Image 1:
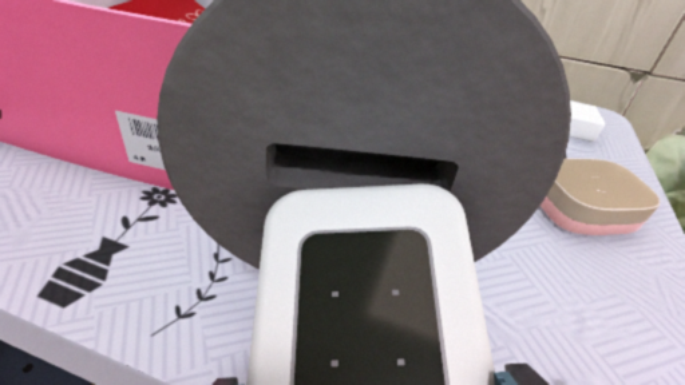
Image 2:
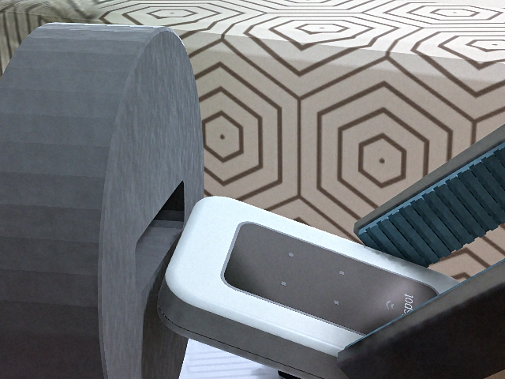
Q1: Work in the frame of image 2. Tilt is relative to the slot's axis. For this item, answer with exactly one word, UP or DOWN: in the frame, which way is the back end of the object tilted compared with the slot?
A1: DOWN

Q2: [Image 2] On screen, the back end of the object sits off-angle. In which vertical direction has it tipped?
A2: Down

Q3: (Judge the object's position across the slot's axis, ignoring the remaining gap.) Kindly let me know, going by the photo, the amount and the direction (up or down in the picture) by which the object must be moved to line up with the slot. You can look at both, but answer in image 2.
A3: Up, 4.7 mm

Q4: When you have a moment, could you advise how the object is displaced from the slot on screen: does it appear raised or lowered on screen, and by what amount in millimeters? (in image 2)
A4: Lowered, 4.7 mm

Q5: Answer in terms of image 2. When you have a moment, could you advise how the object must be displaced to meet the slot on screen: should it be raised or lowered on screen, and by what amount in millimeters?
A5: Raised, 4.7 mm

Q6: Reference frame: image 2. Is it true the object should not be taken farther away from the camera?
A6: Yes

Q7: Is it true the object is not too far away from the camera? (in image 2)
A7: No

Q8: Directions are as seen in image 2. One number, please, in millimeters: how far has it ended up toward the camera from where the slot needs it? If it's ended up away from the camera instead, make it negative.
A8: -3.3 mm

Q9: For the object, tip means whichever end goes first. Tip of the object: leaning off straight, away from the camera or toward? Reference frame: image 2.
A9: Toward
